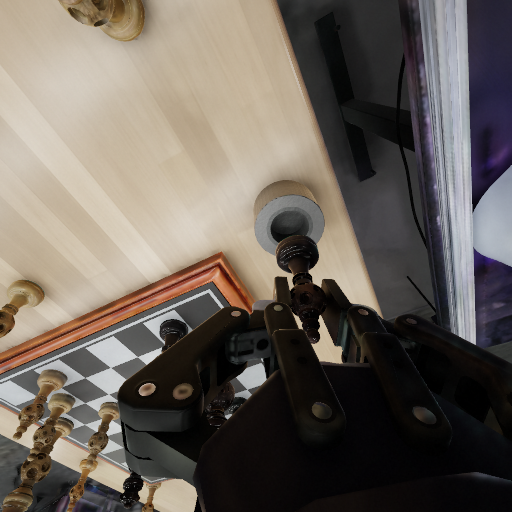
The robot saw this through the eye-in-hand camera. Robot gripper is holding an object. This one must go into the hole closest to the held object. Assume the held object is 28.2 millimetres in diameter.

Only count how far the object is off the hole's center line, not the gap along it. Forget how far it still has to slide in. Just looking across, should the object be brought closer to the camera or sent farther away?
farther away

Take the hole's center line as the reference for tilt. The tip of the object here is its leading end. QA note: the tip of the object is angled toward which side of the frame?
Right

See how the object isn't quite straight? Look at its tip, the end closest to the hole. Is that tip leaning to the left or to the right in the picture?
Right

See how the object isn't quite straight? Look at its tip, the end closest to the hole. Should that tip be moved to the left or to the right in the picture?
Left

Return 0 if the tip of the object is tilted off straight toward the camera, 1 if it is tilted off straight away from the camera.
0

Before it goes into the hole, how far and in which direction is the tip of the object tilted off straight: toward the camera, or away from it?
9° toward the camera
